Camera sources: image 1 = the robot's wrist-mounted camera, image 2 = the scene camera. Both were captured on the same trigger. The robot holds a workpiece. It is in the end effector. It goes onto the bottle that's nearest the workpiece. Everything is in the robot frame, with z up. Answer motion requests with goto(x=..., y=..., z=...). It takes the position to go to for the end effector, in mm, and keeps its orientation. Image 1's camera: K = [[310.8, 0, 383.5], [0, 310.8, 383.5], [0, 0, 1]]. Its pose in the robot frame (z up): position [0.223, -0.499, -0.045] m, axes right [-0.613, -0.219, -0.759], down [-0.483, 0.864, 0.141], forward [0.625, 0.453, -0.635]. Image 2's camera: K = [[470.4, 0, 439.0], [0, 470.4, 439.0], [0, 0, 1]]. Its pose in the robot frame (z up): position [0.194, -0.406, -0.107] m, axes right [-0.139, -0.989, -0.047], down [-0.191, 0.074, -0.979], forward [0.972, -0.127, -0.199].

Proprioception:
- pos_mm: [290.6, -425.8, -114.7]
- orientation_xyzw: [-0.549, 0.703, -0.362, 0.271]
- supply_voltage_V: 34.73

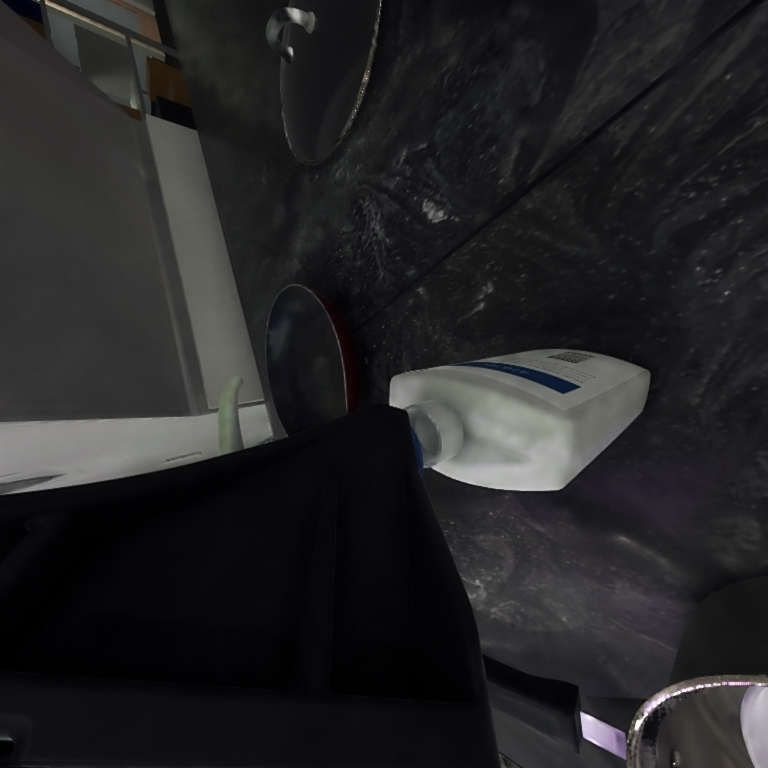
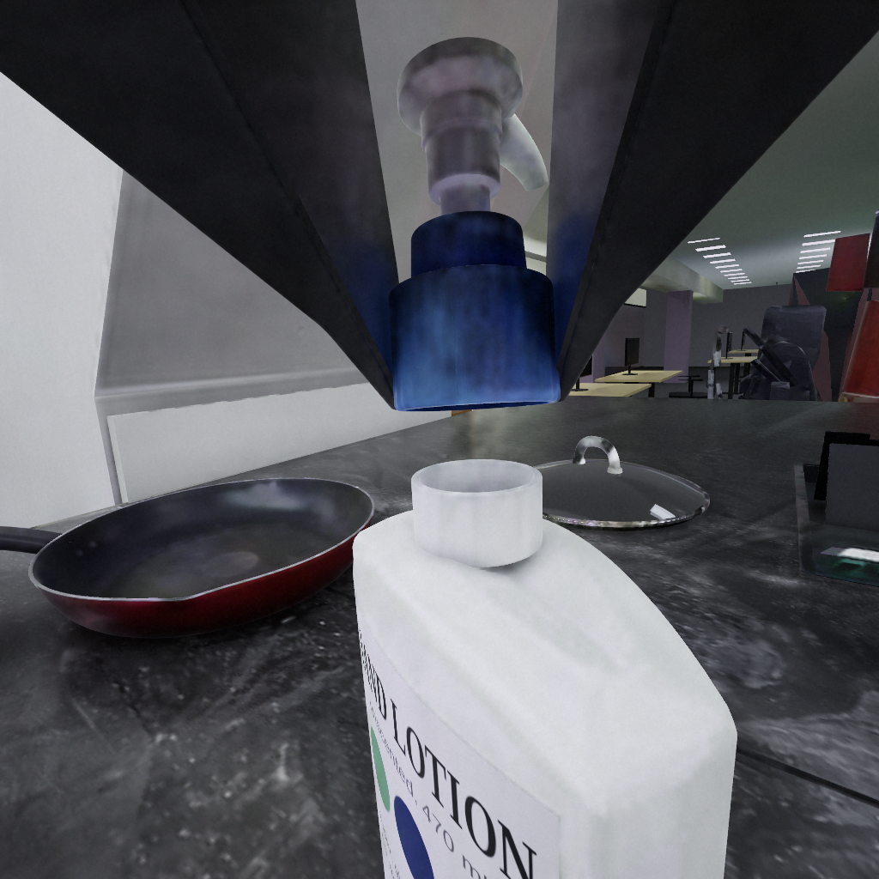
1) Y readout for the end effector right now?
-425.8 mm

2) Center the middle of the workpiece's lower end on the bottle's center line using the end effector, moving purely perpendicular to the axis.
goto(x=295.9, y=-426.3, z=-114.7)

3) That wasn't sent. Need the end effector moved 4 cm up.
goto(x=290.6, y=-425.8, z=-74.7)
